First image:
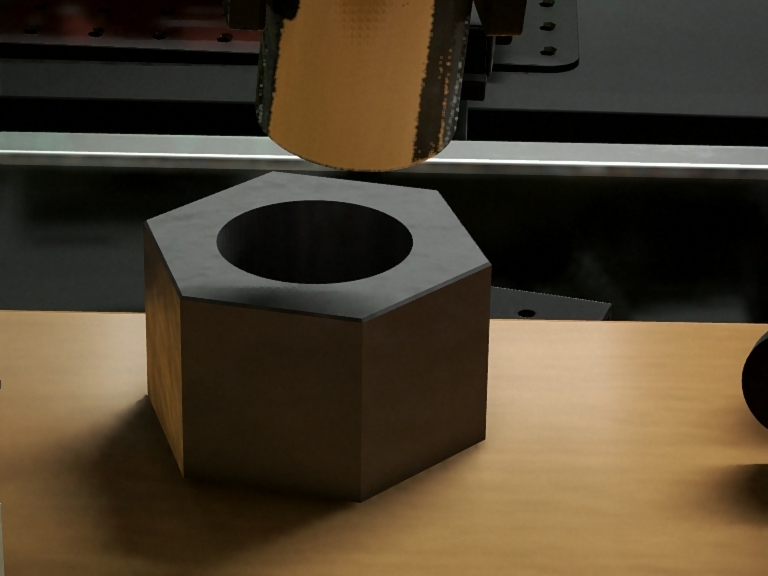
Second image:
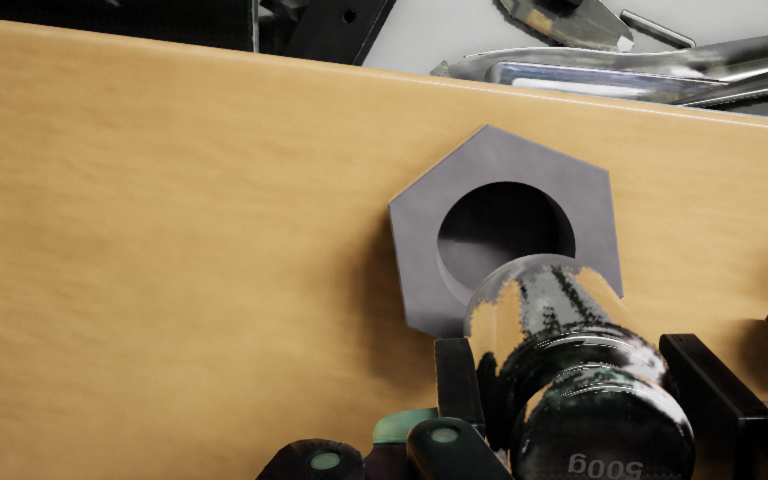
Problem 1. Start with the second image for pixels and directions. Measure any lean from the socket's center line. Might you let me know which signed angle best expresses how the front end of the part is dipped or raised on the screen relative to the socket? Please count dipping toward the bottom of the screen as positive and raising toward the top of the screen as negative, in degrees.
-9°
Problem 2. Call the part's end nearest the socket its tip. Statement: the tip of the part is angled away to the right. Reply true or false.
false
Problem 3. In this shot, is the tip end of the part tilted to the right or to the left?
It's tilted to the left.
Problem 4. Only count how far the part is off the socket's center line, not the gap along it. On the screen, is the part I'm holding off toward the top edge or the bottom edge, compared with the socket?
bottom
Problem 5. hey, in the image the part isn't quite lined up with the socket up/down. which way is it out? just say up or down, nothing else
down
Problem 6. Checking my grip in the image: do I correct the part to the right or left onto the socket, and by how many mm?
Left, 6.2 mm
